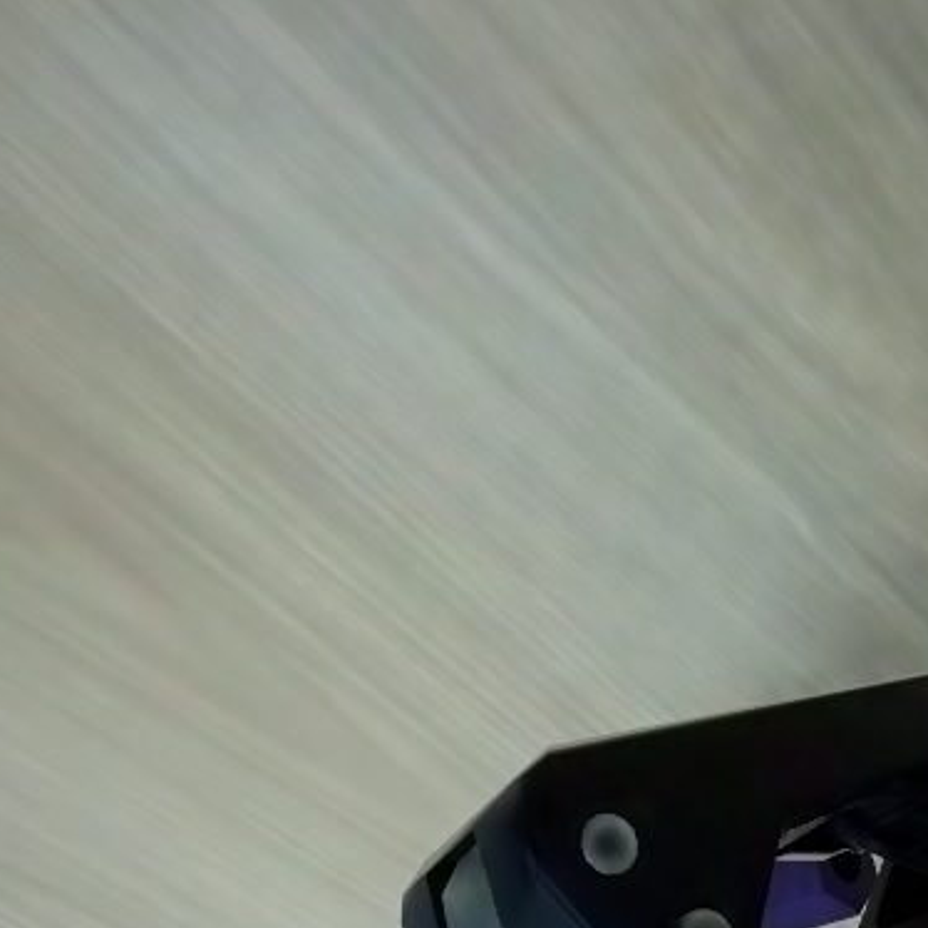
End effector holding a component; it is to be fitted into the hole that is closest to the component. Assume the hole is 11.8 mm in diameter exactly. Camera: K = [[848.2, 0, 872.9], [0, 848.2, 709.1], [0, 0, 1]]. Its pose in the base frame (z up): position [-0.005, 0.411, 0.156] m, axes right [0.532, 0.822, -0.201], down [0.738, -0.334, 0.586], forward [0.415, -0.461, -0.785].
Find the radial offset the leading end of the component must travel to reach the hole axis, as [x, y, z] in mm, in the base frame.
[2.4, 0.0, 3.2]
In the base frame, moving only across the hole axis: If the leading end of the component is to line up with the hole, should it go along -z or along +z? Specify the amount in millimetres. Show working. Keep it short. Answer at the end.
Move down in the image ≈ 3.9 mm, along [0.80, 0.00, 0.60]
Move farther from the camera ≈ -1.1 mm, along [0.60, 0.00, -0.80]
z: 3.9 × 0.6 + -1.1 × -0.8 = 3.2 mm
Final answer: +z, 3.2 mm
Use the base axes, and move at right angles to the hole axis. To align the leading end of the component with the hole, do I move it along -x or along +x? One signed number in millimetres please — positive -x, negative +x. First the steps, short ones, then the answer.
Move down in the image ≈ 3.9 mm, along [0.80, 0.00, 0.60]
Move farther from the camera ≈ -1.1 mm, along [0.60, 0.00, -0.80]
x: 3.9 × 0.8 + -1.1 × 0.6 = 2.5 mm
Final answer: -2.5
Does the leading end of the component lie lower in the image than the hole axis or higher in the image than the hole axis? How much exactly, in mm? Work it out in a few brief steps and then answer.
Leading end at [849, 833], hole at [844, 855]
Gap along the axis ≈ 2.0 mm
Pushed straight in, it lands at [841, 836]
Its miss has a component of 18.7 px up in the image
Scale that way ≈ 4.85 px/mm
Offset = 18.7 / 4.85 = 3.9 mm
Final answer: higher, 3.9 mm
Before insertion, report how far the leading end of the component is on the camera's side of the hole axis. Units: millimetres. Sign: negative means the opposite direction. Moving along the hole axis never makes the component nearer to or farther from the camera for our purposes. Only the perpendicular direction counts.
-1.1
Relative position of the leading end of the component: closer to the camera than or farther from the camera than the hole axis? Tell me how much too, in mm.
farther, 1.1 mm
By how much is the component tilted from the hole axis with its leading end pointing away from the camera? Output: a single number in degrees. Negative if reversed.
4
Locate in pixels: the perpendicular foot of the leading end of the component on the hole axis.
[852, 852]
